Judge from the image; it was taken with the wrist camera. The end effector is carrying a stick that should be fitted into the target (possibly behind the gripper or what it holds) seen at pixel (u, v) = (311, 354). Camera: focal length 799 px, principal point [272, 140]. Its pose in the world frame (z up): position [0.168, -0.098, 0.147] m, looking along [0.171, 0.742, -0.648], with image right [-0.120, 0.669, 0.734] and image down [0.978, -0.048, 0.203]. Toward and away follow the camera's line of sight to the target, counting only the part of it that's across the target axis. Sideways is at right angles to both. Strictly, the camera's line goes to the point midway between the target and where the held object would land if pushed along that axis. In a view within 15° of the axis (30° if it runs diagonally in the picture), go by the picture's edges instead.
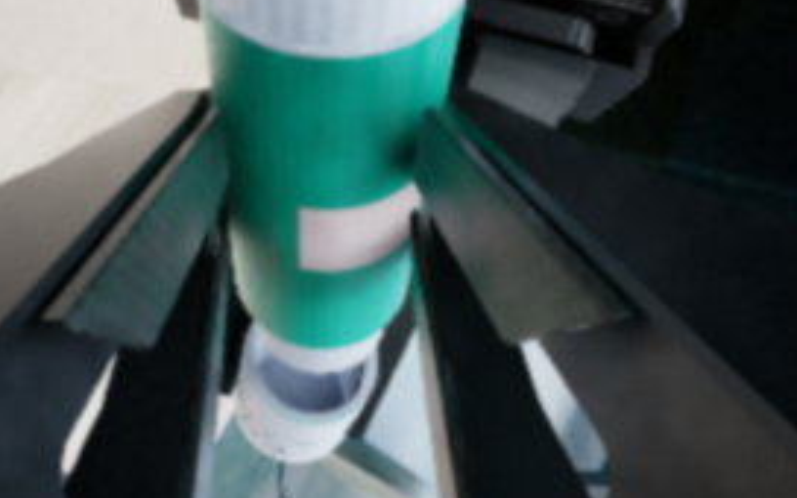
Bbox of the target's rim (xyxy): [253, 299, 369, 413]
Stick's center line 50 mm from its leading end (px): [327, 84]
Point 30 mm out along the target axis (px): [338, 285]
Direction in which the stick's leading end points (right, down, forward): [0.03, 0.63, 0.78]
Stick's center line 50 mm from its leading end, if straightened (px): [390, 115]
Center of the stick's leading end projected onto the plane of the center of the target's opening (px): [298, 369]

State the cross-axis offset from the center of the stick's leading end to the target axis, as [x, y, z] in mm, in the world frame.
[-2.2, 3.2, 0.2]

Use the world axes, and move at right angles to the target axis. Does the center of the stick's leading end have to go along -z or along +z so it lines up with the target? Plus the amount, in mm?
+z, 0.2 mm

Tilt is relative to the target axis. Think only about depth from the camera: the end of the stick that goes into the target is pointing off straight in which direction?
Toward the camera

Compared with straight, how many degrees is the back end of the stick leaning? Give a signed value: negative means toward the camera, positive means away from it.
+1.6°

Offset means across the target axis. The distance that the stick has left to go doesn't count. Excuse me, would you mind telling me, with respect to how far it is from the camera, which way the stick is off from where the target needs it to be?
Too near the camera

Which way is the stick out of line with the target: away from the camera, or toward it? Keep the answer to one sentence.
It is out of line toward the camera.

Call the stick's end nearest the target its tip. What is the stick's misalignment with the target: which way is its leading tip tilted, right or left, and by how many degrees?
Right, 8.2 degrees

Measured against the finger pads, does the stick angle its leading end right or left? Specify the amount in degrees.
Left, 1.0°

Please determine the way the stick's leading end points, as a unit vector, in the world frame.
[0.75, 0.57, -0.35]
